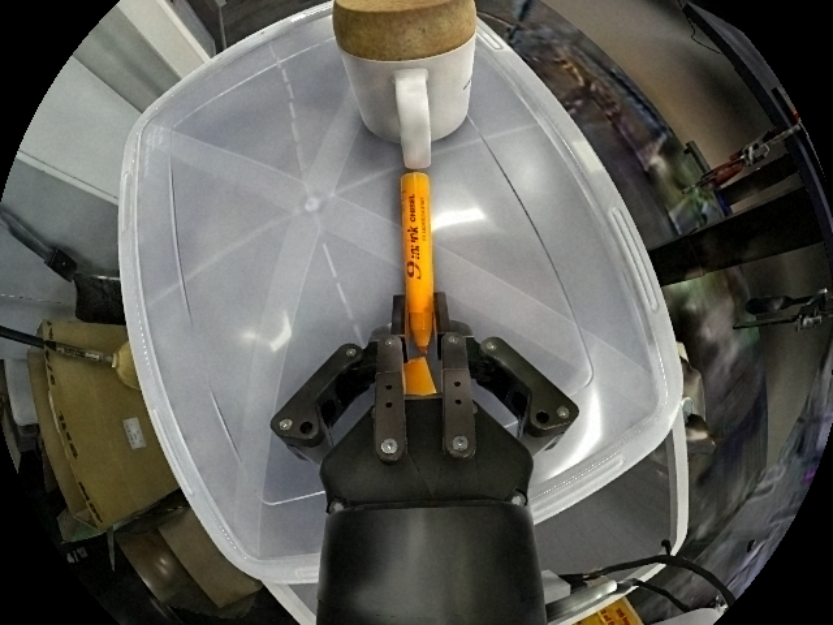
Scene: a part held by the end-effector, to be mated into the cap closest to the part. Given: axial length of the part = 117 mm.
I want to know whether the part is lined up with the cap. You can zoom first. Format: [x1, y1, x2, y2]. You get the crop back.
[360, 280, 500, 420]
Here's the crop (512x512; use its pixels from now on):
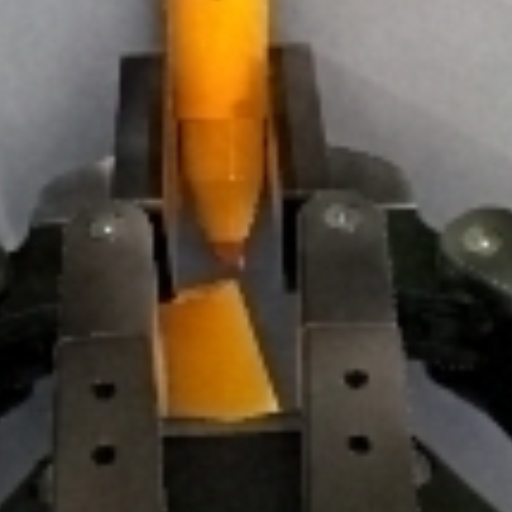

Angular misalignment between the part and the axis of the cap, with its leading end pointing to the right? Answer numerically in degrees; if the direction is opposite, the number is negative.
-13

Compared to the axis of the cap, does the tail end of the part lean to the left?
no

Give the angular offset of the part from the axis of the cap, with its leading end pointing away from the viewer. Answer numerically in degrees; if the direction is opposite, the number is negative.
+5

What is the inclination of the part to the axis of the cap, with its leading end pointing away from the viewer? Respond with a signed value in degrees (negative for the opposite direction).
+5

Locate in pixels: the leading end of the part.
(231, 267)

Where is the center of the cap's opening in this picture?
(190, 293)

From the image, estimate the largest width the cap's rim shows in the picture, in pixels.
80 px

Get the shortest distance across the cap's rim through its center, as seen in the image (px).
8 px

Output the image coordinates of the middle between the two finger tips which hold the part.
(219, 95)

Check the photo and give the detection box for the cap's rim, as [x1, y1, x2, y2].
[152, 282, 229, 304]

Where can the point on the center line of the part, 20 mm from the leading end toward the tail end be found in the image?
(226, 153)

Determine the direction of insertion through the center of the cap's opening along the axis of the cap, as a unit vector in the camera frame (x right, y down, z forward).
[0.26, 0.96, -0.05]

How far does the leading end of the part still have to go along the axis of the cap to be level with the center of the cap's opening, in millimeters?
2.4 mm

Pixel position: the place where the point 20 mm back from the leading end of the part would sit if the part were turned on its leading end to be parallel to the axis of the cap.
(200, 157)

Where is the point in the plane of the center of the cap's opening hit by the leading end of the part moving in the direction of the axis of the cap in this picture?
(234, 280)

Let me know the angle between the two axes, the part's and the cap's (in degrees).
14 degrees

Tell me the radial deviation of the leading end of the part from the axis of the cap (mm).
8.3 mm
